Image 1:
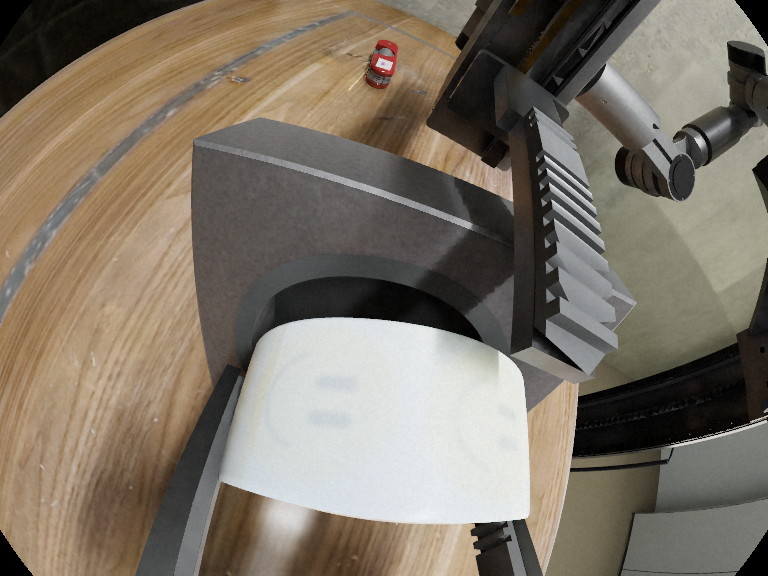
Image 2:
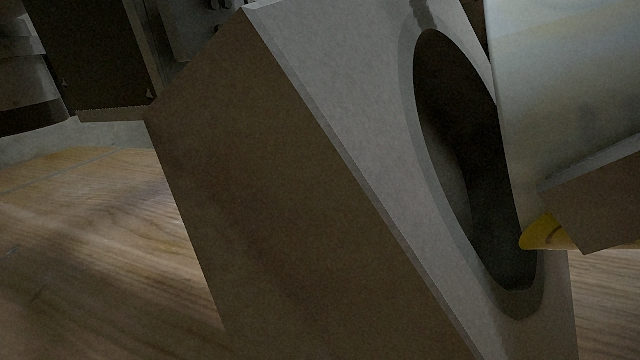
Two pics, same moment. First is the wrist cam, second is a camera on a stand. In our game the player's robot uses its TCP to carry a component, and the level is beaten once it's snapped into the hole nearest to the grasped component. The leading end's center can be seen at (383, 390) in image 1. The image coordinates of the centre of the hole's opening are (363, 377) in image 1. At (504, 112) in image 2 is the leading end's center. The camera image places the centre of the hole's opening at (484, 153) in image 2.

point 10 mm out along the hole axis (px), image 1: (357, 407)
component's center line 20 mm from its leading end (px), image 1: (372, 470)
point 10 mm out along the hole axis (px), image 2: (527, 139)
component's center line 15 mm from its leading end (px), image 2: (580, 97)
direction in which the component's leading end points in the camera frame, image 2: [-0.85, 0.12, 0.52]
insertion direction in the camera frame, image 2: [-0.71, 0.29, 0.65]
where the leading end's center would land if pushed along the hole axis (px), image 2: (475, 123)
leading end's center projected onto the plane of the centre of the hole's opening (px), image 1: (386, 368)
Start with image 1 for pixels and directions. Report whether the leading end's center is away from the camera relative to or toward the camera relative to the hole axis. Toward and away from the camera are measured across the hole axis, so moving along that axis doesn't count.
toward
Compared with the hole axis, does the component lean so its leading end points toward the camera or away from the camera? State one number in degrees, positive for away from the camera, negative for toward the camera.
-15
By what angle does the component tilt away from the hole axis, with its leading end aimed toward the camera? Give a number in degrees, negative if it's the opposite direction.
15
